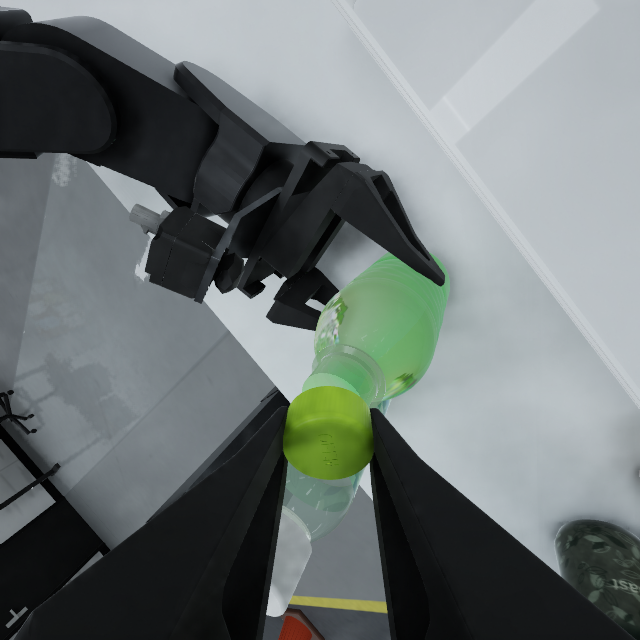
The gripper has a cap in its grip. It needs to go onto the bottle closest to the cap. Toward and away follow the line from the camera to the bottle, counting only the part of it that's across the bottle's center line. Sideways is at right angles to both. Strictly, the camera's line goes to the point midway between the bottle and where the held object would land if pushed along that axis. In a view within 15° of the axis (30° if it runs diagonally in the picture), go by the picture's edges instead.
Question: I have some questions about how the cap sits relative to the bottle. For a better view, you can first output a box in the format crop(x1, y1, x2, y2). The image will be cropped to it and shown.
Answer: crop(270, 340, 410, 480)
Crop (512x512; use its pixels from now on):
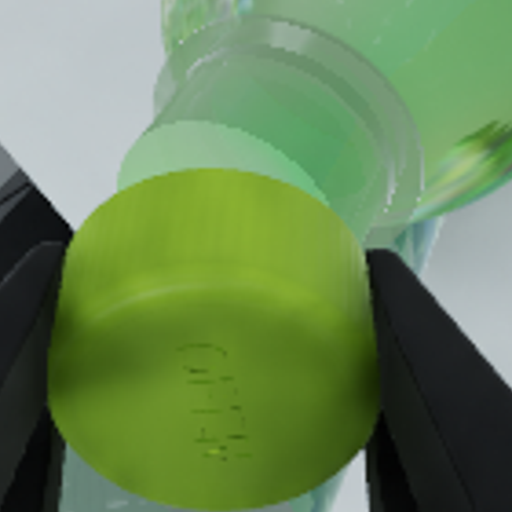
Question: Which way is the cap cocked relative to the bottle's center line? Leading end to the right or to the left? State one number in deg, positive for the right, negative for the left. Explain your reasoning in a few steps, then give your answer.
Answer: Leading end at (215, 290)
10 mm back along its center line: (212, 373)
If it were straight, that would be at (170, 363)
The difference has a component of 40.6 px to the right
At about 11.36 px/mm, that's 40.6 / 11.36 = 3.6 mm
Its tail end leans asin(3.6 / 10) = 21° that way, so its leading end points to the left
Answer: -21
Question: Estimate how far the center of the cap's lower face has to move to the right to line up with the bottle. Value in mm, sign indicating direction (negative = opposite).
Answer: -2.3
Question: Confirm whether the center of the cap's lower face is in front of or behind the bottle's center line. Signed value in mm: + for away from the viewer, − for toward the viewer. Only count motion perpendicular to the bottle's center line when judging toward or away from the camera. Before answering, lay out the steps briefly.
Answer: Leading end at (215, 290), bottle at (225, 229)
Gap along the axis ≈ 6.0 mm
Pushed straight on, it lands at (238, 252)
Its miss has a component of 11.5 px away from the viewer
Scale that way ≈ 6.93 px/mm
Offset = 11.5 / 6.93 = 1.7 mm
Answer: 1.7
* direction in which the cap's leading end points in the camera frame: [0.05, -0.44, 0.89]
